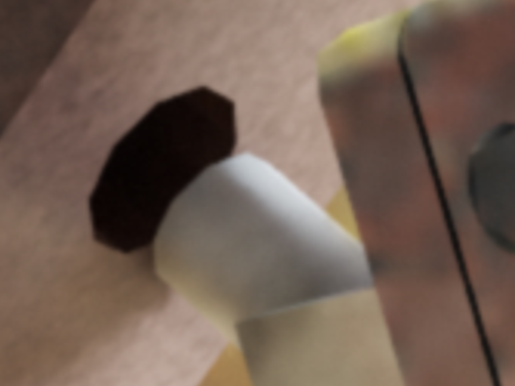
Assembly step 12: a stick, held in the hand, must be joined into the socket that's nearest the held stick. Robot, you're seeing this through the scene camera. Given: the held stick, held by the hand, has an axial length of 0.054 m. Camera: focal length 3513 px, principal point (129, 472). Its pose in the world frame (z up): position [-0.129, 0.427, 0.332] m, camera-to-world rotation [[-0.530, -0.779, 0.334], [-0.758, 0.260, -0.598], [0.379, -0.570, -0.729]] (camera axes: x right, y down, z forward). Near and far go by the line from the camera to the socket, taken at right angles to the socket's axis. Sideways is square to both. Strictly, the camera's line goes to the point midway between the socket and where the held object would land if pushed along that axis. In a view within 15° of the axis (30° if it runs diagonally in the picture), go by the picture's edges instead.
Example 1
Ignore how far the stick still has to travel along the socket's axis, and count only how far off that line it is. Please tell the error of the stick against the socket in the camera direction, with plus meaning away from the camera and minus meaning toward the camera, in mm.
+9 mm
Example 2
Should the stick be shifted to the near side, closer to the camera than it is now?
Yes
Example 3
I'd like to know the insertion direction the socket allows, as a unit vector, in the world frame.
[0.96, 0.03, -0.28]
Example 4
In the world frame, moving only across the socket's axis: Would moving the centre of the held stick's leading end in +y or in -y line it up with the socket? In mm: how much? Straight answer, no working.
+y, 6 mm
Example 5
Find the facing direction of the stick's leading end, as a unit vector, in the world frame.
[0.96, 0.01, -0.26]
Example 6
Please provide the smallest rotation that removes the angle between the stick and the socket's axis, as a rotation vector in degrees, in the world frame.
[0, 1, 1]
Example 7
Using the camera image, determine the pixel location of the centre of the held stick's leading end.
(213, 219)
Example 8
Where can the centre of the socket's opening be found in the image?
(164, 170)
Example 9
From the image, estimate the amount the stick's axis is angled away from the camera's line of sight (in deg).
58°
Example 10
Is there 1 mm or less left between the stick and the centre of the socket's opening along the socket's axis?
yes
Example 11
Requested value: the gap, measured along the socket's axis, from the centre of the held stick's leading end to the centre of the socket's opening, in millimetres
1 mm
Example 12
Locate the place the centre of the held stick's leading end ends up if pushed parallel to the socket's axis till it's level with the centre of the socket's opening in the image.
(207, 214)
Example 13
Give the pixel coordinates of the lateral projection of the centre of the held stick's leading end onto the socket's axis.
(170, 175)
